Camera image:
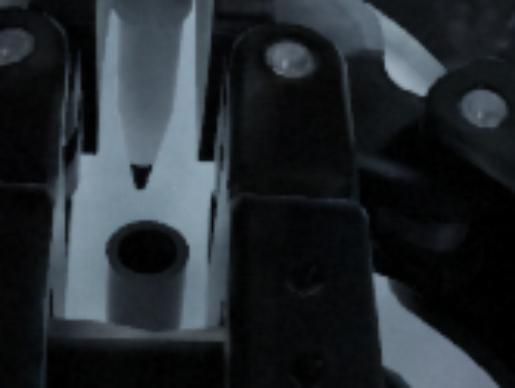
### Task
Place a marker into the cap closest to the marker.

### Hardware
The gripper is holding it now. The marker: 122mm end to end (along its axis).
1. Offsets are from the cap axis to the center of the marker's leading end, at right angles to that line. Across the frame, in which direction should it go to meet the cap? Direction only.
right
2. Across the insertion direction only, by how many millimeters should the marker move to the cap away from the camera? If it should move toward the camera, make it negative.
-1.6 mm
